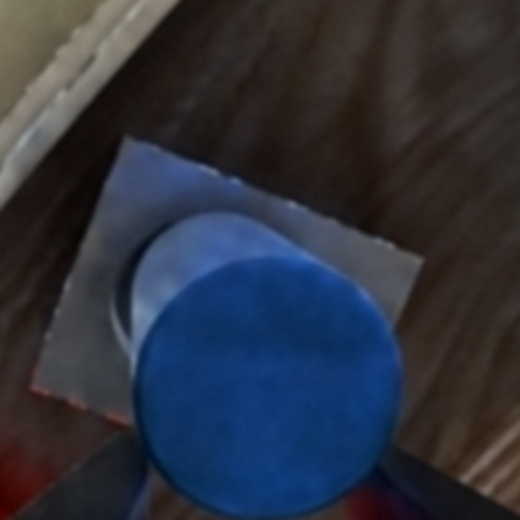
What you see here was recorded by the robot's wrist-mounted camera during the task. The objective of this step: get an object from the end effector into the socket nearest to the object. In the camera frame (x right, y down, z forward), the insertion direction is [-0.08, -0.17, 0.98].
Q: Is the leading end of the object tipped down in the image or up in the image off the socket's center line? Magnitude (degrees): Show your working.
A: Leading end at (218, 298)
50 mm back along its center line: (260, 370)
If it were straight, that would be at (262, 375)
The difference has a component of 4.3 px up in the image
At about 8.31 px/mm, that's 4.3 / 8.31 = 0.5 mm
Its tail end leans asin(0.5 / 50) = 1° that way, so its leading end points down in the image
Final answer: down, 1°

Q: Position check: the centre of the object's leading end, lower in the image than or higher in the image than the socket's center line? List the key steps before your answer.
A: Leading end at (218, 298), socket at (199, 306)
Gap along the axis ≈ 2.4 mm
Pushed straight in, it lands at (216, 295)
Its miss has a component of 10.6 px up in the image
Scale that way ≈ 5.66 px/mm
Offset = 10.6 / 5.66 = 1.9 mm
Final answer: higher
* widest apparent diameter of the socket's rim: 175 px
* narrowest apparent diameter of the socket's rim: 170 px
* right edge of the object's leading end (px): (303, 297)
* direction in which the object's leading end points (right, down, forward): [-0.07, -0.16, 0.98]
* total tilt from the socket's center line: 1°
